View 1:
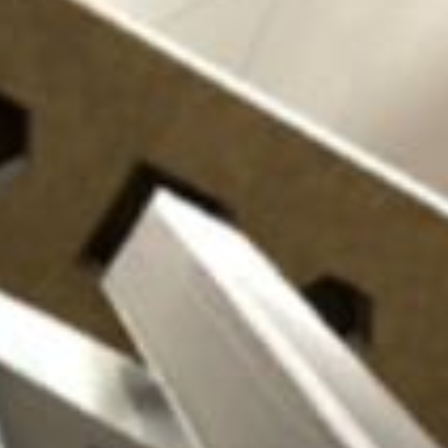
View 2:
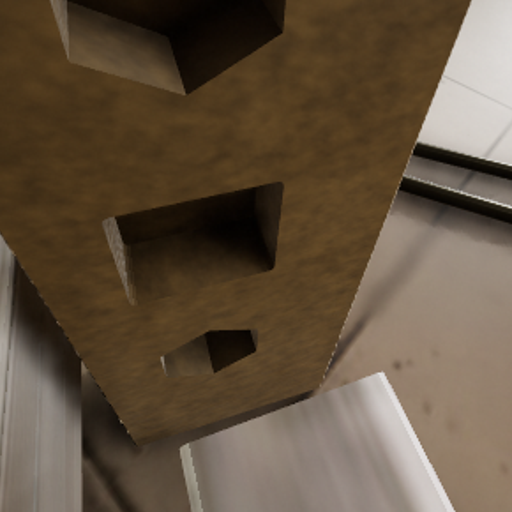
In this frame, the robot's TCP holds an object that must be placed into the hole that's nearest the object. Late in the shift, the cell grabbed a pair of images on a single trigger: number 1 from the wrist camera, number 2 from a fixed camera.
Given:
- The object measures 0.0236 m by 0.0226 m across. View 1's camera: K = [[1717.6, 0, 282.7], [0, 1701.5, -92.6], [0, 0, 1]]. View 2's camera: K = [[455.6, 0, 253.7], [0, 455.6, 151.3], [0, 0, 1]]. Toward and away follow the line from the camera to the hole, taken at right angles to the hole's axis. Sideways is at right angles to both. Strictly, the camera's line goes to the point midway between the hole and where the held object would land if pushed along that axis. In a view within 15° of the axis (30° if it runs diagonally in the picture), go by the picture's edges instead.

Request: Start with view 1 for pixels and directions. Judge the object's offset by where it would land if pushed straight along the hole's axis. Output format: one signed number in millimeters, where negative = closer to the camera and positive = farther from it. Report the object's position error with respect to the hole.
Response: -6

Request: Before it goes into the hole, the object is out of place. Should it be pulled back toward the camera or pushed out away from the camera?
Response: Pushed out

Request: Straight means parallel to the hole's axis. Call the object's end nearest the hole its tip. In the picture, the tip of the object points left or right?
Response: left

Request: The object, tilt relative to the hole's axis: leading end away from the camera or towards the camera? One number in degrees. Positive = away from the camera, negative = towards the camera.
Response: 1.1
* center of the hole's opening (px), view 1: x=157, y=238
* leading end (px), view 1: x=174, y=260
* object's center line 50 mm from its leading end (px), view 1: x=231, y=338
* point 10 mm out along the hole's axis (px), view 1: x=165, y=251
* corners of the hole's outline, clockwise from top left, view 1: x=139, y=157, x=239, y=212, x=174, y=317, x=73, y=264
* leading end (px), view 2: x=279, y=434
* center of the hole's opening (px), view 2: x=201, y=248
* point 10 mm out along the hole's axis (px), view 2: x=214, y=300
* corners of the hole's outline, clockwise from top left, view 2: x=100, y=219, x=284, y=180, x=274, y=269, x=131, y=306
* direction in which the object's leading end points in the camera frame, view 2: [-0.32, -0.68, 0.66]
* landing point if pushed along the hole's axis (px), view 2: x=218, y=228
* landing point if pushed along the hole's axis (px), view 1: x=147, y=216

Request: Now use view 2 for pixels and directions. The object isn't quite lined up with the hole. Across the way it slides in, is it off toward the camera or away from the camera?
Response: toward

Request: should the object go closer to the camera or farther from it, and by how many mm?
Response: farther from the camera, 4 mm
